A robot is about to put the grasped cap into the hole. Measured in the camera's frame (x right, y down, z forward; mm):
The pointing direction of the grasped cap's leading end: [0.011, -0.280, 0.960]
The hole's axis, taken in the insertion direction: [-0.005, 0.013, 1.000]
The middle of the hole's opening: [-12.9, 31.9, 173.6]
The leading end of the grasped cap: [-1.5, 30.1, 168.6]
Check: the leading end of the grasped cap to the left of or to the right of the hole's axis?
right
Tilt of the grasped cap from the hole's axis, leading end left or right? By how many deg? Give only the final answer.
1 deg right
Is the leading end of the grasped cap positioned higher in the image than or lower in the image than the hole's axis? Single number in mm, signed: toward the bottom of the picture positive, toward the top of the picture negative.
-1.8
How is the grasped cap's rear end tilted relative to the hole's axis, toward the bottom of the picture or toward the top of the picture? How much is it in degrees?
17 deg down
